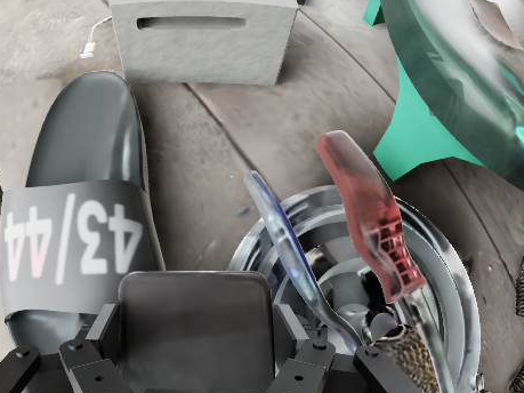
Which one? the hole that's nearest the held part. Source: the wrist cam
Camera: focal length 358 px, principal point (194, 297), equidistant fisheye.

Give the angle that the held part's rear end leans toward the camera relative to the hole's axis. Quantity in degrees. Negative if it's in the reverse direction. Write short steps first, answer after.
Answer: If it were straight, the held part would be seen about 77° from end-on
It's seen about 70° from end-on
Its rear end leans 77 - 70 = 7° toward the camera, so its leading end points away from the camera
So: 7
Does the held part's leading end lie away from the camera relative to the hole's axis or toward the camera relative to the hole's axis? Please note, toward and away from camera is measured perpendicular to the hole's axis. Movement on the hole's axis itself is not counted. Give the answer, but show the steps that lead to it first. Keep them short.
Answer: Leading end at (194, 271), hole at (192, 22)
Gap along the axis ≈ 171.6 mm
Pushed straight in, it lands at (192, 30)
Its miss has a component of 7.4 px away from the camera
Scale that way ≈ 1.07 px/mm
Offset = 7.4 / 1.07 = 6.9 mm
So: Away
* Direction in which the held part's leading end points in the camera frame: [-0.01, -0.96, 0.28]
